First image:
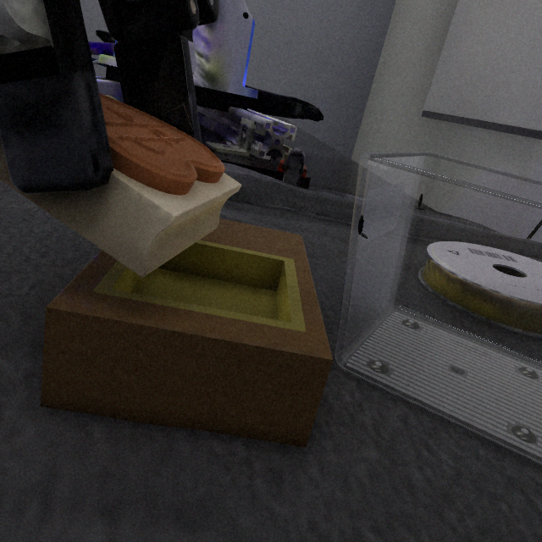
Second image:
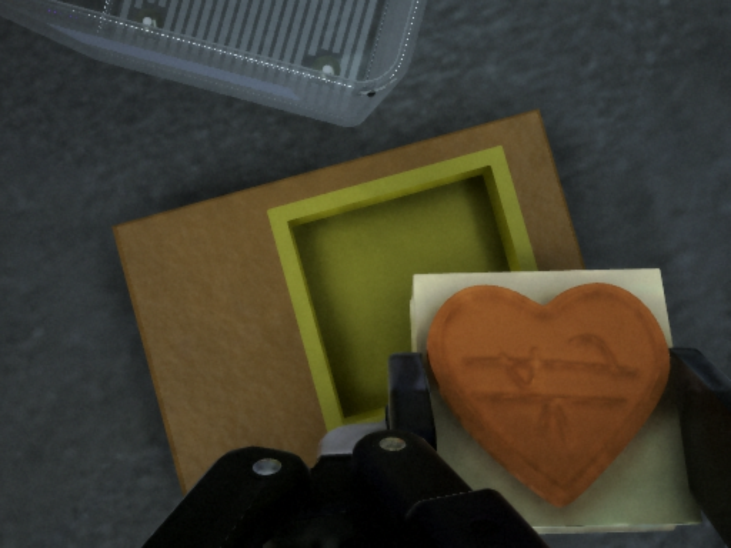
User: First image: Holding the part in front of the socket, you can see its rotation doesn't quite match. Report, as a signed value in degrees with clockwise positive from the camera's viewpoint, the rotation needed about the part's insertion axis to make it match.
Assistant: -14 degrees

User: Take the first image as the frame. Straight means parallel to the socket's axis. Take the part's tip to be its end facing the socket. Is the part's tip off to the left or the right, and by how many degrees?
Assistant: The left, 18°

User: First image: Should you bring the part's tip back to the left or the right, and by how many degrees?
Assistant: The right, 18°

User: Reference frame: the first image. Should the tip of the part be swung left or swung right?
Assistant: It should be swung right.

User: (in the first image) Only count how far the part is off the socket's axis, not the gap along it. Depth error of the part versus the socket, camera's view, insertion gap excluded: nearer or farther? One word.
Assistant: nearer

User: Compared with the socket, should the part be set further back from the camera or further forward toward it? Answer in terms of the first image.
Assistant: Further back

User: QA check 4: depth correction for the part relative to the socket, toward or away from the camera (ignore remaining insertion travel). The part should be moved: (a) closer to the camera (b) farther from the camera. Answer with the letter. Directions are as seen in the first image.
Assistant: b

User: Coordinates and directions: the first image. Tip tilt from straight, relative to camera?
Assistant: 7° away from the camera.

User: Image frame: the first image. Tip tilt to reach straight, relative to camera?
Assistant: 7° toward the camera.

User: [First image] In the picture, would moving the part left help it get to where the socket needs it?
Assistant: No

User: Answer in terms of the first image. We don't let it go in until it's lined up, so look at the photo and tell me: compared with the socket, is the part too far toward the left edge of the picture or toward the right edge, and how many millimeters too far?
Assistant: Toward the left edge, 32.8 mm

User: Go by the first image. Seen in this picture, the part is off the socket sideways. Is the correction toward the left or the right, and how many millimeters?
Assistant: Toward the right, 32.8 mm
